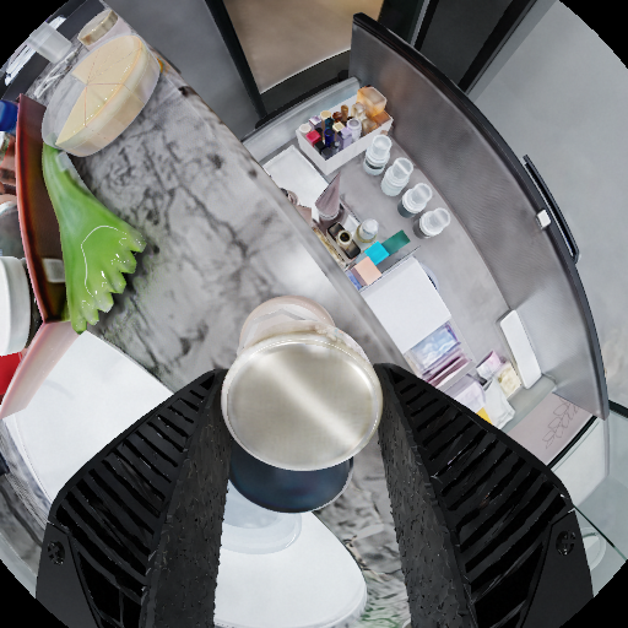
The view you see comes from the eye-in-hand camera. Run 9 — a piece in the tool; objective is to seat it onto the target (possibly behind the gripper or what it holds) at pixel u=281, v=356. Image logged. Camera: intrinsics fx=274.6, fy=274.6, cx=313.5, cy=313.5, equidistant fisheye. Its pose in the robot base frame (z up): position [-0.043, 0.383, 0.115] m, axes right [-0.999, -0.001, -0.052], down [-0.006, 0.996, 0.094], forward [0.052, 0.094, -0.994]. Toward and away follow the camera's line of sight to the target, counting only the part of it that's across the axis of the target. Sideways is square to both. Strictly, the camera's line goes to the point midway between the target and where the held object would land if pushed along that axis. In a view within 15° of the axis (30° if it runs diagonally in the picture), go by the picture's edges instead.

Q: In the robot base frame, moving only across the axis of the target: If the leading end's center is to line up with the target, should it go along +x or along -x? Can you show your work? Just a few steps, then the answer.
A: Move right ≈ -8.7 mm, along [-0.91, 0.42, 0.00]
Move to the far side ≈ 0.4 mm, along [0.42, 0.91, 0.00]
x: -8.7 × -0.91 + 0.4 × 0.42 = 8.1 mm
Final answer: +x

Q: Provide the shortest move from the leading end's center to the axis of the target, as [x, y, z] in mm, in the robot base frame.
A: [8.1, -3.3, 0.0]

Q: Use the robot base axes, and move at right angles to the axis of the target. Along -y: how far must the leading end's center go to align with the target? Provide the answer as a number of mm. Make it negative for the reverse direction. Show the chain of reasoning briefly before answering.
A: Move right ≈ -8.7 mm, along [-0.91, 0.42, 0.00]
Move to the far side ≈ 0.4 mm, along [0.42, 0.91, 0.00]
y: -8.7 × 0.42 + 0.4 × 0.91 = -3.3 mm
Final answer: 3.3

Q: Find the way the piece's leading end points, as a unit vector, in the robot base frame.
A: [0.07, -0.13, -0.99]

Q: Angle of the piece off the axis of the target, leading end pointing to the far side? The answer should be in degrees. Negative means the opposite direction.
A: -5

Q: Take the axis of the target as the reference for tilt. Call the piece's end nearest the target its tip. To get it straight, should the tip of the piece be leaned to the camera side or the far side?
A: Lean it 5° to the far side.

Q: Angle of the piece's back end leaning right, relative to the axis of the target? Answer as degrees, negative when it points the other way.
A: 7

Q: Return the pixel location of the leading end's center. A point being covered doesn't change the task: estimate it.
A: (302, 386)

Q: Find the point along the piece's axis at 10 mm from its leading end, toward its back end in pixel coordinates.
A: (301, 407)

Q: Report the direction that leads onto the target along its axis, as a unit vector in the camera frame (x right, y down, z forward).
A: [0.05, -0.09, 0.99]

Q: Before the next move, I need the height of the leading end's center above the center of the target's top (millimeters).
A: 16.8 mm

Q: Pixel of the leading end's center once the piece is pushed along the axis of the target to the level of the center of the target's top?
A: (307, 367)

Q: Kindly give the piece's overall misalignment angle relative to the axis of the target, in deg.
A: 8°
